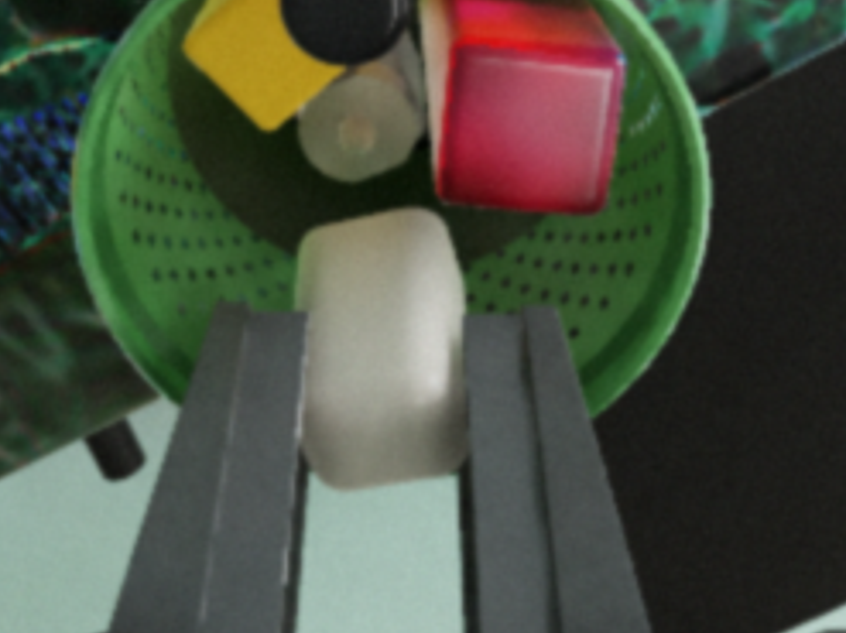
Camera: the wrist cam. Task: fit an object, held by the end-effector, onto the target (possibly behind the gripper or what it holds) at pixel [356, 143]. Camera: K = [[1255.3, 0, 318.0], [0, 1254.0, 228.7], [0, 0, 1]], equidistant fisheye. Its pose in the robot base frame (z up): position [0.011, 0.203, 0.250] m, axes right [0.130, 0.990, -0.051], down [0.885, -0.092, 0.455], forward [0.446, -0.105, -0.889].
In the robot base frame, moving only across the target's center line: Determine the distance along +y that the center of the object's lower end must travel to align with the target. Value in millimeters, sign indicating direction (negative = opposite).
-4
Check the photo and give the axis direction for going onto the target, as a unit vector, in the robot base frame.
[0.00, 0.00, -1.00]
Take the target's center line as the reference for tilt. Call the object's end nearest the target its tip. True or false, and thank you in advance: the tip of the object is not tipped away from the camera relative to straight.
True
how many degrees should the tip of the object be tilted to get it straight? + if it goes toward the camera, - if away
-13°
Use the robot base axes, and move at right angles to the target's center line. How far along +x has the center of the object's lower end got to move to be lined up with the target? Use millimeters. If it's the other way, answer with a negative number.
-4
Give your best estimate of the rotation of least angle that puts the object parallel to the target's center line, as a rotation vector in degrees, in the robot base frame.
[-1, -13, 0]
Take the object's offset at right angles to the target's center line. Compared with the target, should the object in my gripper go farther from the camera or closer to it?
It should go closer to the camera.
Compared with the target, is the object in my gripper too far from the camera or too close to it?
It's too far from the camera.
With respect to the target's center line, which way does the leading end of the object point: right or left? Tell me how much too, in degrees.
1° left
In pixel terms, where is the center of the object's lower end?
(382, 268)
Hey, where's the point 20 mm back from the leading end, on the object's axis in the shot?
(381, 367)
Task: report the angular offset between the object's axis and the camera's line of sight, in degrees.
42
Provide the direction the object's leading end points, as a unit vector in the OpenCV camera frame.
[0.04, -0.64, 0.77]
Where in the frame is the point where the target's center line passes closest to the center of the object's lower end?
(350, 244)
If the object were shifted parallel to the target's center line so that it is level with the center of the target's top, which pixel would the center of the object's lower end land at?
(383, 164)
